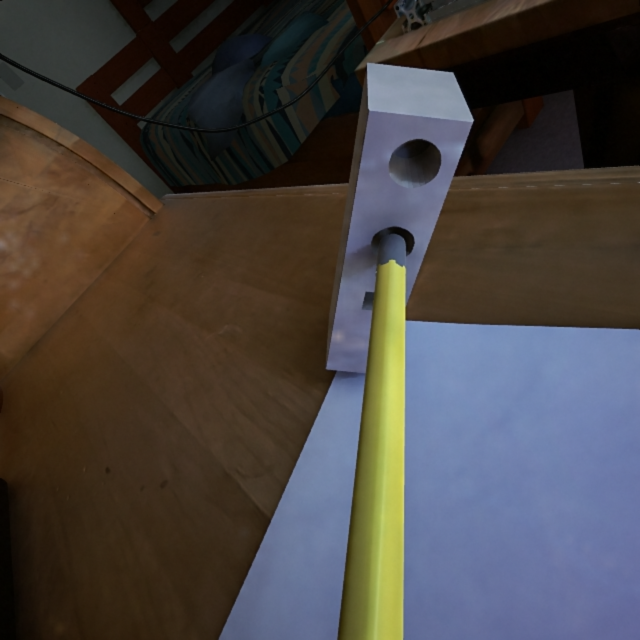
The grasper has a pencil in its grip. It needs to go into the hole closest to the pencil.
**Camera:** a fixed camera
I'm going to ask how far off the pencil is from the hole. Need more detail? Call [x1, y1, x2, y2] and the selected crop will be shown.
[320, 190, 470, 340]
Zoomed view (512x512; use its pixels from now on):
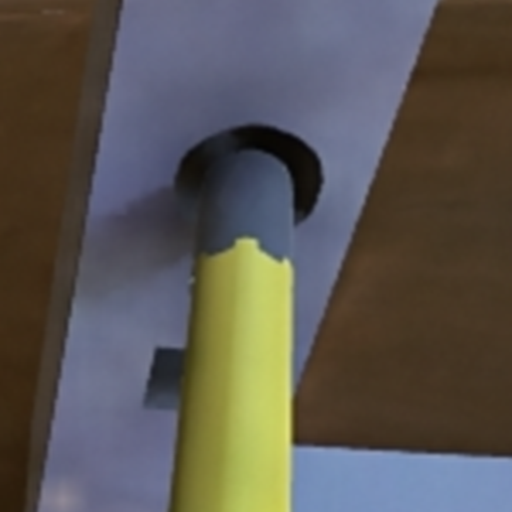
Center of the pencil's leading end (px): (246, 186)
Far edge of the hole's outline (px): (252, 242)
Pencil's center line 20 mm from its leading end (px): (238, 328)
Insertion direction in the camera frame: [0.07, -0.76, 0.65]
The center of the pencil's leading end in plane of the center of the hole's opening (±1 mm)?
Yes
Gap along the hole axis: 0.6 mm
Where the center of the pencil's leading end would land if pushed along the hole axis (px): (246, 181)
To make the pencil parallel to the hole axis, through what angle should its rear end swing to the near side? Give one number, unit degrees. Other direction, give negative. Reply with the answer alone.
-10
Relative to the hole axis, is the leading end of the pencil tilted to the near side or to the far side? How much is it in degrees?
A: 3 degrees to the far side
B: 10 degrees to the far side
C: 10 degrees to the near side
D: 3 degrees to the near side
B
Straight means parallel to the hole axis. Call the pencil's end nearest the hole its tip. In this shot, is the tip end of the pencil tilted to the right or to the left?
It's tilted to the right.
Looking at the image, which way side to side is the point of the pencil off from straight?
Right
